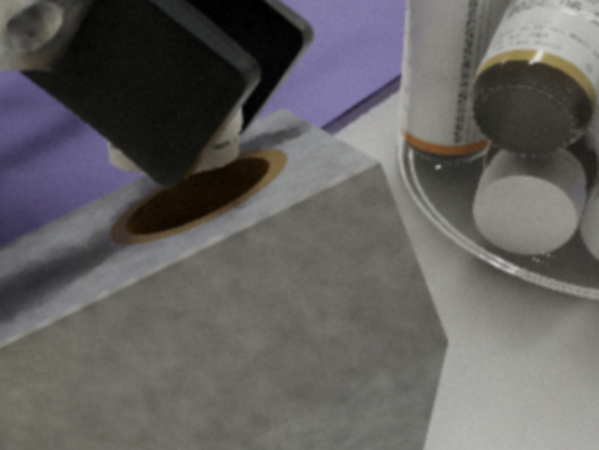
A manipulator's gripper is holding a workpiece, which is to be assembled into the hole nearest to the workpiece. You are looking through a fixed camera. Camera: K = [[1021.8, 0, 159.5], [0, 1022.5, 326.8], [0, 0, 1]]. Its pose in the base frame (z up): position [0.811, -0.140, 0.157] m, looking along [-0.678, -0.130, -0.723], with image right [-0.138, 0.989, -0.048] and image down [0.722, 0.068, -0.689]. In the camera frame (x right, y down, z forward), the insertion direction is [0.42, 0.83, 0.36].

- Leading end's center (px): (174,156)
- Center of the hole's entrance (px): (196,195)
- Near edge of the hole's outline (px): (206,215)
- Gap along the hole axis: 5.5 mm
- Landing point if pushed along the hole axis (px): (187,186)
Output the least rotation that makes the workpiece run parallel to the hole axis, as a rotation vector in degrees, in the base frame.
[20, 2, 8]
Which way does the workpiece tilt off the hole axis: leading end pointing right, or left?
Left
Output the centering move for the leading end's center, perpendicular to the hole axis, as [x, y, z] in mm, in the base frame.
[5.7, 2.1, 3.0]
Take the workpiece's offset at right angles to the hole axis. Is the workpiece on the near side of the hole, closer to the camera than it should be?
No
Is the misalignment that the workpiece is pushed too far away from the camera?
Yes
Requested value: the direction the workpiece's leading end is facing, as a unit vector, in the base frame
[0.36, 0.06, -0.93]
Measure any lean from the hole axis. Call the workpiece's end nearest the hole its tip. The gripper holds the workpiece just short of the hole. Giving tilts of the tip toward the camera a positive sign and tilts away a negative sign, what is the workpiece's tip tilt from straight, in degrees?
-3°
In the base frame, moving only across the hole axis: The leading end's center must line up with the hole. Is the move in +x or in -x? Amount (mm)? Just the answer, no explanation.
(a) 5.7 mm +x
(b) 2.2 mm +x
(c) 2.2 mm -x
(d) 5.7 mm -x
a
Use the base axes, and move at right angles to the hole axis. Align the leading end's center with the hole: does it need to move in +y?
Yes
